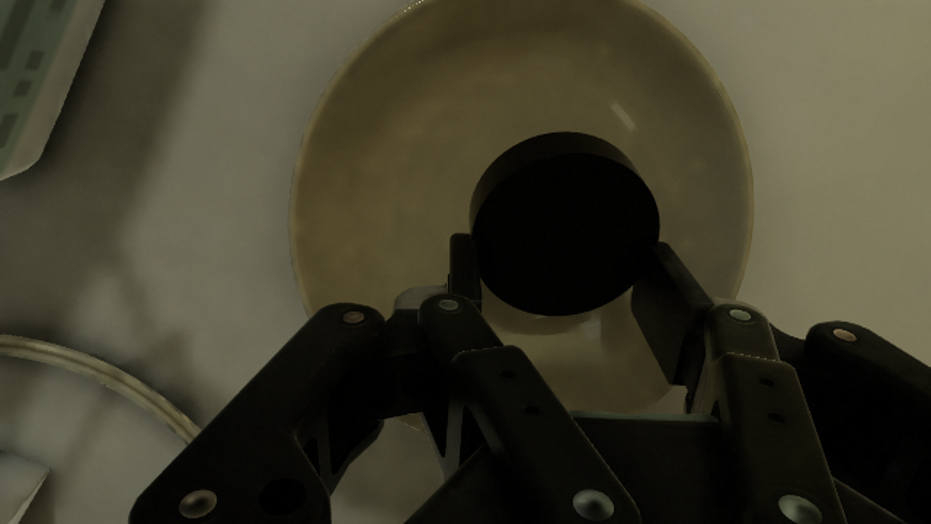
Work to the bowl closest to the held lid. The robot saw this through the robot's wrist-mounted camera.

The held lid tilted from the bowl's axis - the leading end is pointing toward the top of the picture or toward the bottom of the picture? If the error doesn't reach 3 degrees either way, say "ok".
Up

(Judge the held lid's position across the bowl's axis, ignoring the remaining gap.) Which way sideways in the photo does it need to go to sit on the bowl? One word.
left

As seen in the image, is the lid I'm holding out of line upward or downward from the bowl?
upward
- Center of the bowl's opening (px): [527, 231]
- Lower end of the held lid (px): [556, 214]
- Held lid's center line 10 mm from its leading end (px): [562, 232]
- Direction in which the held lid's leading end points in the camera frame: [-0.04, -0.54, 0.84]
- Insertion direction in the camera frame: [-0.06, -0.22, 0.97]
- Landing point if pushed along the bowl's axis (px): [550, 210]
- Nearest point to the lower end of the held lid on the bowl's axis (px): [532, 236]
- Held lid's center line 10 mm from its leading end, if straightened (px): [564, 220]
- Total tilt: 20 degrees
